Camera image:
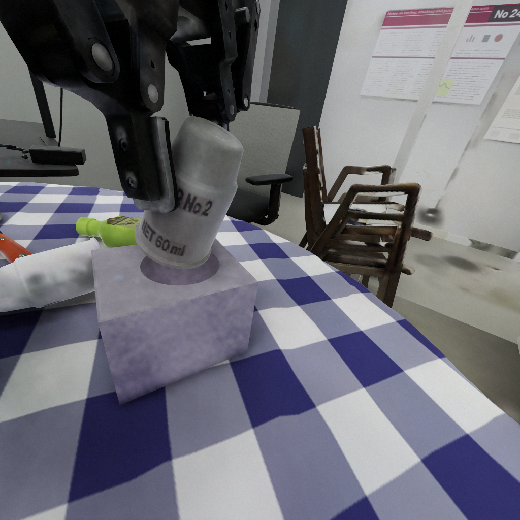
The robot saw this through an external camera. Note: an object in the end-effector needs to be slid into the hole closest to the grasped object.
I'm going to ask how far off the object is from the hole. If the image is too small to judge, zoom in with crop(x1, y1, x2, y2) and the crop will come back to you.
crop(20, 60, 270, 310)
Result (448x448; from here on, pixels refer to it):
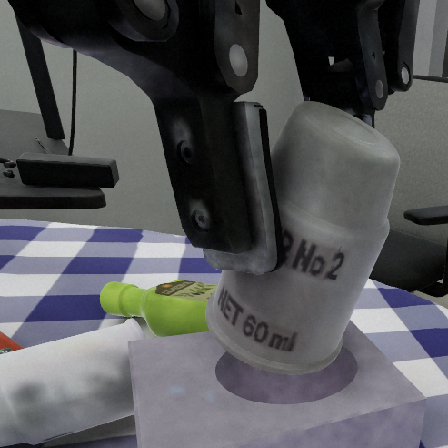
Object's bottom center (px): [278, 325]
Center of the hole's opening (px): [289, 364]
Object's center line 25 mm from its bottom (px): [299, 268]
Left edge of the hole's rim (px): [215, 367]
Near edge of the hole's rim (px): [291, 404]
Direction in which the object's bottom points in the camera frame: [-0.47, 0.67, 0.57]
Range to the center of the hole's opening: 16.1 cm
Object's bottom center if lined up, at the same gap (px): [289, 332]
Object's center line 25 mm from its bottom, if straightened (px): [275, 255]
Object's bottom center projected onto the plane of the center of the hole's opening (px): [279, 357]
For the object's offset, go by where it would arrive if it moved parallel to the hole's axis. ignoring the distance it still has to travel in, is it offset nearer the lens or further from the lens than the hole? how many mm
further from the lens, 6 mm
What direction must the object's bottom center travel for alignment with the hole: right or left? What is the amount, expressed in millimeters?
4 mm right
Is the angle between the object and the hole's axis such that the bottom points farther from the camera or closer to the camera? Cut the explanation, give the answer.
Farther
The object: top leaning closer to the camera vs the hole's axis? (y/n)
Yes
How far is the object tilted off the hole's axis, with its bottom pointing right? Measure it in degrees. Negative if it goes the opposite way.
-17
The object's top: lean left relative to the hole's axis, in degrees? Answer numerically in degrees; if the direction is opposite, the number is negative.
-17
